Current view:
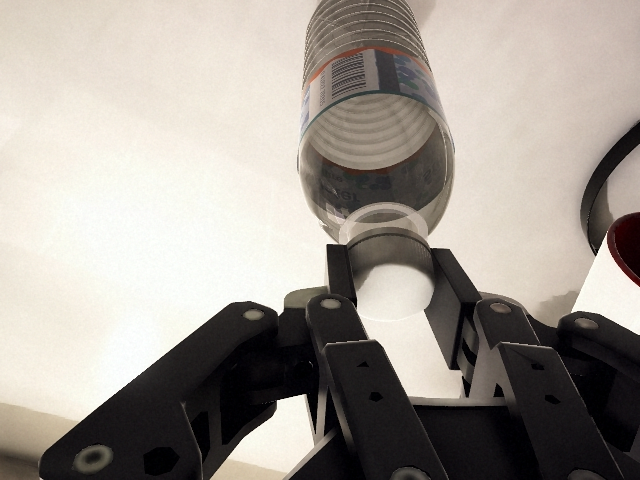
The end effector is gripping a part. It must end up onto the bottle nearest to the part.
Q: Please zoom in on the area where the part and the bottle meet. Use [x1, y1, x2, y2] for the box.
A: [270, 150, 450, 330]
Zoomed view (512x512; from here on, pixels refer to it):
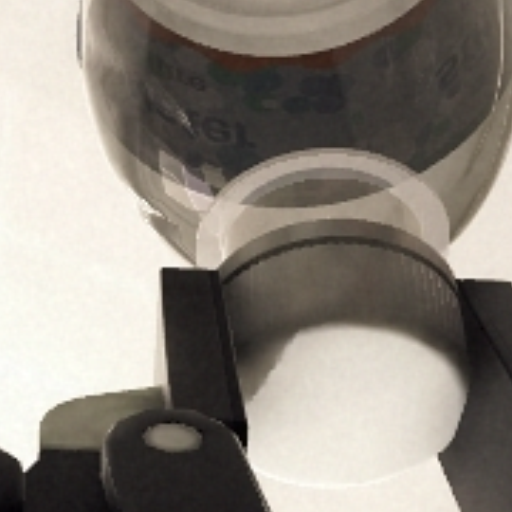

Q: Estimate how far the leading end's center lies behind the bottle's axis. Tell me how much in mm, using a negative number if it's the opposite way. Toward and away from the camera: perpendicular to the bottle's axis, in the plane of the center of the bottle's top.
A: -4.9

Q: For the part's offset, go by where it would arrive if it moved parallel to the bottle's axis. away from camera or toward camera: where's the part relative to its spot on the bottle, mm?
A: toward camera, 4.9 mm

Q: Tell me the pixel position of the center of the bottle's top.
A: (322, 253)

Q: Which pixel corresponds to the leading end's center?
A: (328, 313)

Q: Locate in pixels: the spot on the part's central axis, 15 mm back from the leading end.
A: (339, 412)

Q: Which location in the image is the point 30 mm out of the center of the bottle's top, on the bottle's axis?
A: (342, 440)

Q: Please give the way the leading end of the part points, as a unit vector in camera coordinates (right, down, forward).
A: [0.02, -0.69, 0.72]

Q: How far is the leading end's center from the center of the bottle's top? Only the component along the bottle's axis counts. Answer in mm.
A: 15.0 mm

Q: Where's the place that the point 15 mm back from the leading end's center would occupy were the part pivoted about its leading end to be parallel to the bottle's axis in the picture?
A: (339, 412)

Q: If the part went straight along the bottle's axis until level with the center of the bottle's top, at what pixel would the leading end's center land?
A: (319, 225)
